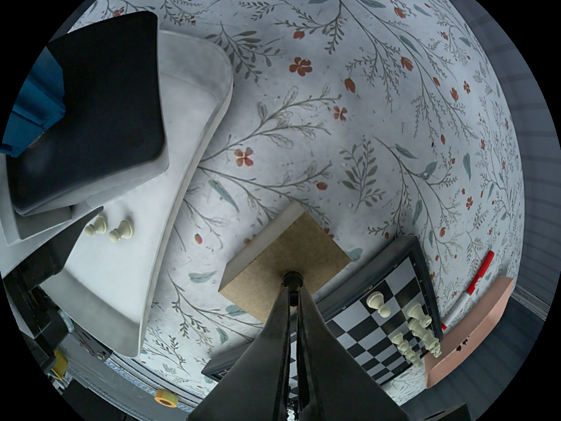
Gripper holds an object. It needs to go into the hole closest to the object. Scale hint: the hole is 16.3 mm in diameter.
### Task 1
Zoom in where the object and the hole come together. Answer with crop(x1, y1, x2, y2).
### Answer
crop(240, 230, 340, 330)
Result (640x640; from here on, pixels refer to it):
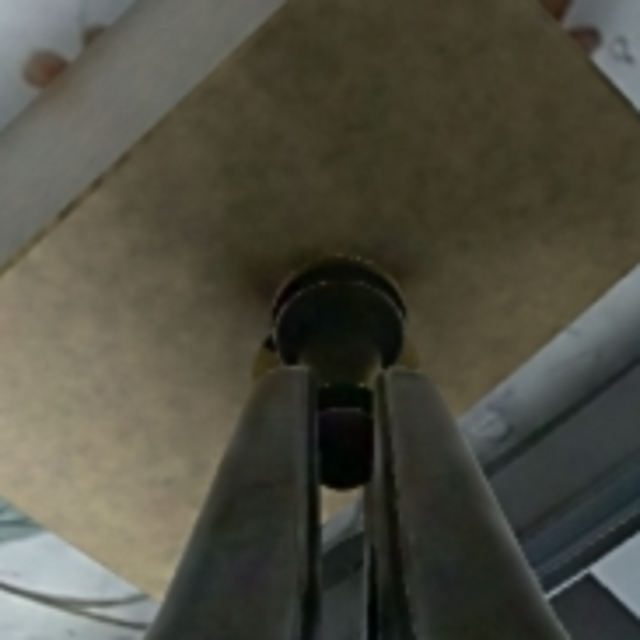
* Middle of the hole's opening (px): (336, 374)
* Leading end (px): (339, 310)
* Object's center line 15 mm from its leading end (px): (341, 407)
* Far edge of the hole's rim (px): (353, 437)
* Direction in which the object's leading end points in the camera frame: [0.04, -0.22, 0.98]
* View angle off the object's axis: 32 degrees
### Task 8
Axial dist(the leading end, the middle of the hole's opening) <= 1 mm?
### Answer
Yes
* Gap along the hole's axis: 0.8 mm
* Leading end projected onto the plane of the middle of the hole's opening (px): (337, 306)
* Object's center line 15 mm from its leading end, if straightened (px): (366, 408)
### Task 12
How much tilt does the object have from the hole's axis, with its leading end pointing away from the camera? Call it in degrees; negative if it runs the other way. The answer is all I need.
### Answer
3
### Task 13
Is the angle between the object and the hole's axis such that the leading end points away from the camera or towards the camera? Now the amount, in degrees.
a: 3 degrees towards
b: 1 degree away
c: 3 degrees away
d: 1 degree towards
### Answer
c
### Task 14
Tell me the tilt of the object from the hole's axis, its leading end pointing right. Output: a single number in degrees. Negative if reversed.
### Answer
7
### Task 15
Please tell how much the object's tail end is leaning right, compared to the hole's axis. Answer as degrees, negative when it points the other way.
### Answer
-7
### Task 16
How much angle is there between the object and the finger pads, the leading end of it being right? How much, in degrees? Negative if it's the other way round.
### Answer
0
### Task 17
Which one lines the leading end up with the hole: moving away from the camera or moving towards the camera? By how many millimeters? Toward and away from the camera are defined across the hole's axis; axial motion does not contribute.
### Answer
7.7 mm away
